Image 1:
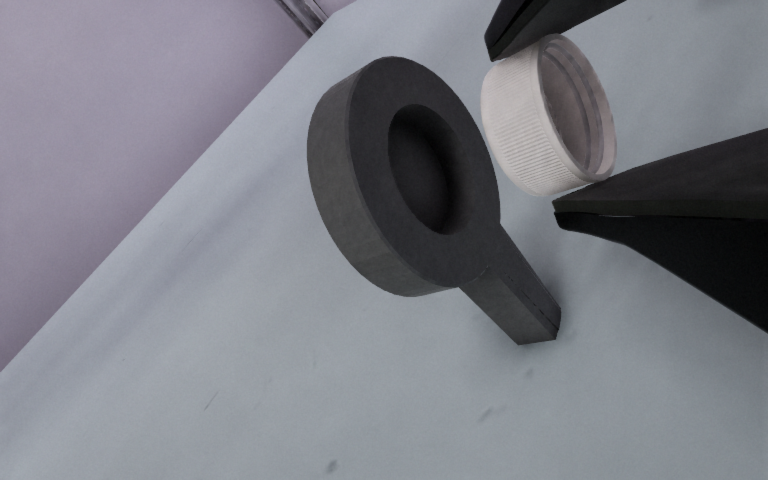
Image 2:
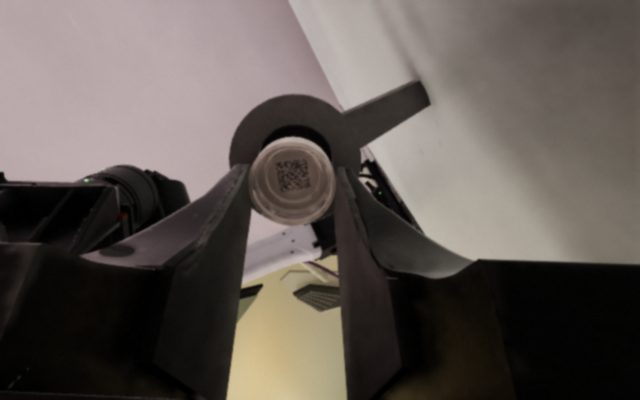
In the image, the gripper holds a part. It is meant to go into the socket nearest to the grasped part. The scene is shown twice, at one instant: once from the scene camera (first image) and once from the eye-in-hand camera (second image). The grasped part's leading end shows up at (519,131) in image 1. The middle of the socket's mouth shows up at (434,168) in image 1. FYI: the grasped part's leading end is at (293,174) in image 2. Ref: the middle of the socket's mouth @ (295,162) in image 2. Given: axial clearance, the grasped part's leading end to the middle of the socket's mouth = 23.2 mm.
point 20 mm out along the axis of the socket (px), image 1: (507,138)
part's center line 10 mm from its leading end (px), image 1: (562,114)
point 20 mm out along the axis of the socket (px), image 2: (294,172)
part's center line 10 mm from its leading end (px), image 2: (292,182)
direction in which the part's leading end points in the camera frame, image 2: [-0.03, -0.32, 0.95]
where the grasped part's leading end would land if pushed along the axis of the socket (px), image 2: (294,162)
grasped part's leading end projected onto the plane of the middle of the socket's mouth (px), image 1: (433,167)
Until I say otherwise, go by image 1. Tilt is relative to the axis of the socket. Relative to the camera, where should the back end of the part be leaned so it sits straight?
Away from the camera
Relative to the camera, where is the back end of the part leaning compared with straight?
Toward the camera
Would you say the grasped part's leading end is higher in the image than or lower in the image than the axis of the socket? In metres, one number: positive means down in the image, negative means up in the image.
-0.0004
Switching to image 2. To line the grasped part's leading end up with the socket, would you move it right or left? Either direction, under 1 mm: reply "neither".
neither
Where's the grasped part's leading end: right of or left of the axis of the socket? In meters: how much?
left, 0.0004 m
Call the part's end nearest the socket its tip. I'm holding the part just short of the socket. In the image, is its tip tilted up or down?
Up
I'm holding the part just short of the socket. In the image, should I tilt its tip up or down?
Down
